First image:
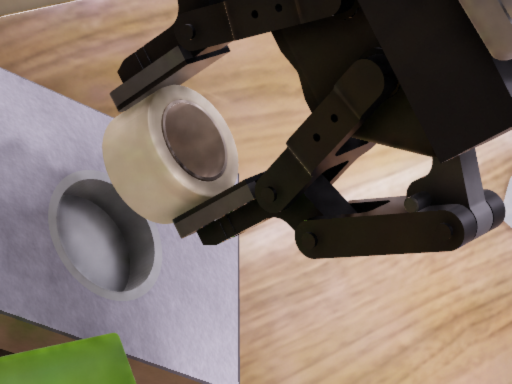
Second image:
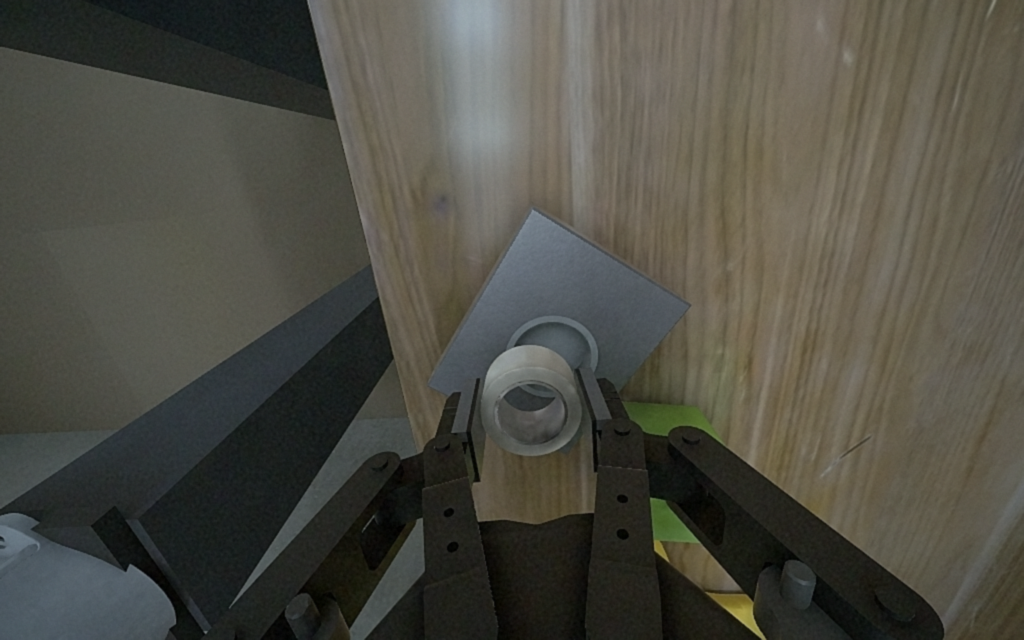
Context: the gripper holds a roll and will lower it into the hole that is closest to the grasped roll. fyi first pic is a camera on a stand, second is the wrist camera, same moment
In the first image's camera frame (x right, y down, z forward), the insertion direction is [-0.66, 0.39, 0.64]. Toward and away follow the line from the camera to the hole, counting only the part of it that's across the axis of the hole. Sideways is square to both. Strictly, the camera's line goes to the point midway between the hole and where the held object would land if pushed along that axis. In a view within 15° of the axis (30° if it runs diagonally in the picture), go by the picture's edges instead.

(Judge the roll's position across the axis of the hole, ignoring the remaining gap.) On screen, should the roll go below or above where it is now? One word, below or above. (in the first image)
below
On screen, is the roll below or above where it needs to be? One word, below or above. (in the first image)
above
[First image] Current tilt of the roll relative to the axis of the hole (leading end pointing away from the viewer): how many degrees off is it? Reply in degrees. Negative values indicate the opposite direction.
-4
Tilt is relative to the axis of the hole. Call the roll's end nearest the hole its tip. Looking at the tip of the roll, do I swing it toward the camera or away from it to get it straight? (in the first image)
Away
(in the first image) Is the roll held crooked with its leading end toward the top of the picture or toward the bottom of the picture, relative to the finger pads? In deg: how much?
0°
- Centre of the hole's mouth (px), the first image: (106, 234)
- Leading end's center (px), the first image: (147, 169)
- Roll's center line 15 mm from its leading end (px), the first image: (178, 150)
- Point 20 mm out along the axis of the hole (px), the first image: (143, 211)
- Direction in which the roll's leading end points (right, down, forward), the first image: [-0.71, 0.40, 0.58]
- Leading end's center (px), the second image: (529, 385)
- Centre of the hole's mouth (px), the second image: (551, 358)
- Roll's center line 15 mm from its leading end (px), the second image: (530, 403)
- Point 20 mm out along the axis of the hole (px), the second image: (554, 379)
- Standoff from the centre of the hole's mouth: 28 mm
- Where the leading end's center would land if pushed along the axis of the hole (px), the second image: (528, 355)
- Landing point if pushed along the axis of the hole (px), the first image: (96, 202)
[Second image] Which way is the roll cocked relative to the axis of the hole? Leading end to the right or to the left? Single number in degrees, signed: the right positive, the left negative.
-1
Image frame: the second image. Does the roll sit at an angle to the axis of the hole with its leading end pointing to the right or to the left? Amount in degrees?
1° left
